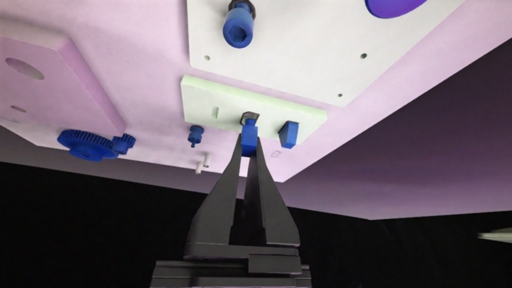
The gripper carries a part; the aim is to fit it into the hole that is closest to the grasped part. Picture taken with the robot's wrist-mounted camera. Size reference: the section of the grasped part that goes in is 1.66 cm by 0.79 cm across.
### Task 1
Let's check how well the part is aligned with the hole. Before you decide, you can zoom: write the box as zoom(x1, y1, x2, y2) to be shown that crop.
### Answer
zoom(210, 60, 310, 160)
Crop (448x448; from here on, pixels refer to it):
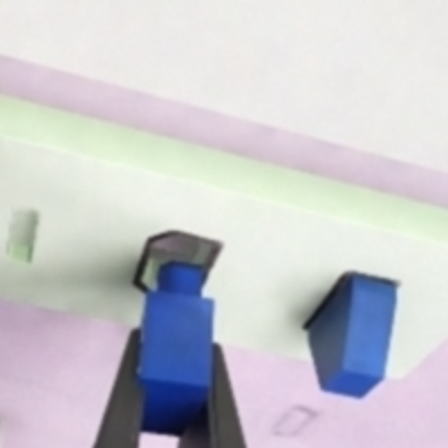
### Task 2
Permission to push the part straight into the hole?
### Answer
No. Turn the part 5.5° clockwise, as seen from its rear end. Then push it straight in.
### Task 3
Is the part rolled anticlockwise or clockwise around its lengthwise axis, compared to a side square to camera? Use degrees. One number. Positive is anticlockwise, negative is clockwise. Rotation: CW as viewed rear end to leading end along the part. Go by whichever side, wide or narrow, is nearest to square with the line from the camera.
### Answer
-6.1
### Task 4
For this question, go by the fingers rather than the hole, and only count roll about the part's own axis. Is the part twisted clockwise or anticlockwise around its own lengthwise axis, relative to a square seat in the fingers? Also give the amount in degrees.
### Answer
Anticlockwise, 5.6°
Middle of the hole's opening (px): [174, 268]
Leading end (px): [175, 287]
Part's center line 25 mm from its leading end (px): [166, 403]
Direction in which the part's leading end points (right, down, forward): [0.04, -0.87, 0.49]
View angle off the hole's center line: 54.5°
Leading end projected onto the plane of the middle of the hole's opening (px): [177, 269]
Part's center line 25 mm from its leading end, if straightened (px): [163, 404]
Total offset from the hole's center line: 0.6 mm
